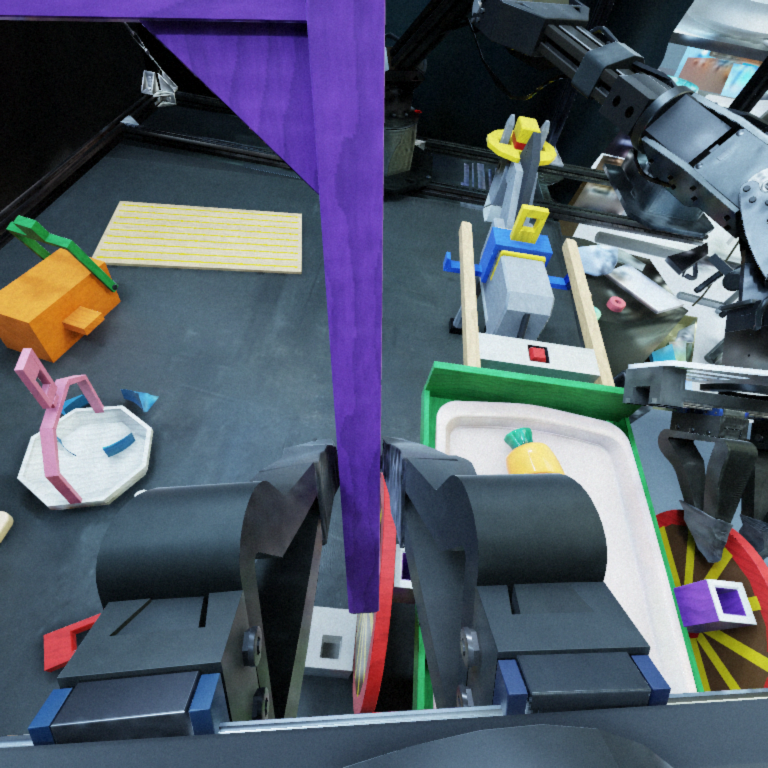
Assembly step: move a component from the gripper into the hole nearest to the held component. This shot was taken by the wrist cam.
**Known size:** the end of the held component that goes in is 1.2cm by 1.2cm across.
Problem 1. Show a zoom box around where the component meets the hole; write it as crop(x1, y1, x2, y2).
crop(290, 530, 470, 710)
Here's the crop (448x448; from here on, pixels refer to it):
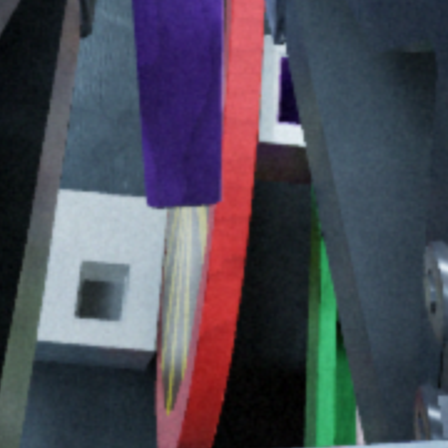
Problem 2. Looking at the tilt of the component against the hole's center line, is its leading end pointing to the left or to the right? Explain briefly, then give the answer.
Leading end at (183, 180)
30 mm back along its center line: (180, 78)
If it were straight, that would be at (205, 126)
The difference has a component of 25.3 px to the left
At about 6.75 px/mm, that's 25.3 / 6.75 = 3.7 mm
Its rear end leans asin(3.7 / 30) = 7° that way, so its leading end points to the right
So: Right
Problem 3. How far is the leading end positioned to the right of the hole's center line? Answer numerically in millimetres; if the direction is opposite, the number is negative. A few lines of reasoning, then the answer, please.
Leading end at (183, 180), hole at (102, 290)
Gap along the axis ≈ 136.2 mm
Pushed straight in, it lands at (127, 315)
Its miss has a component of 26.3 px to the right
Scale that way ≈ 3.85 px/mm
Offset = 26.3 / 3.85 = 6.8 mm
So: 6.8
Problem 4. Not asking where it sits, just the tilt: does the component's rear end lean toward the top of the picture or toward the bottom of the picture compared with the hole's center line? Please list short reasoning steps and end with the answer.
Leading end at (183, 180)
30 mm back along its center line: (180, 78)
If it were straight, that would be at (205, 126)
The difference has a component of 50.0 px toward the top of the picture
At about 7.03 px/mm, that's 50.0 / 7.03 = 7.1 mm
Its rear end leans asin(7.1 / 30) = 14° that way, so its leading end points toward the bottom of the picture
So: Up
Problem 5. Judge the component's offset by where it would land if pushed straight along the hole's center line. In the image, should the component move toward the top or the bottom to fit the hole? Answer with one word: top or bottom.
top
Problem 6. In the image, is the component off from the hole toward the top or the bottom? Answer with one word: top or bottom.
bottom
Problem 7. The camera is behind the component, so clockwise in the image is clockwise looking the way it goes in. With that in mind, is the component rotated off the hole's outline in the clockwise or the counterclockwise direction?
It's rotated off in the counterclockwise direction.
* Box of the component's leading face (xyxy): [152, 148, 215, 213]
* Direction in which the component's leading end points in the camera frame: [-0.01, 0.80, 0.60]
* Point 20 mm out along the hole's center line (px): (107, 276)
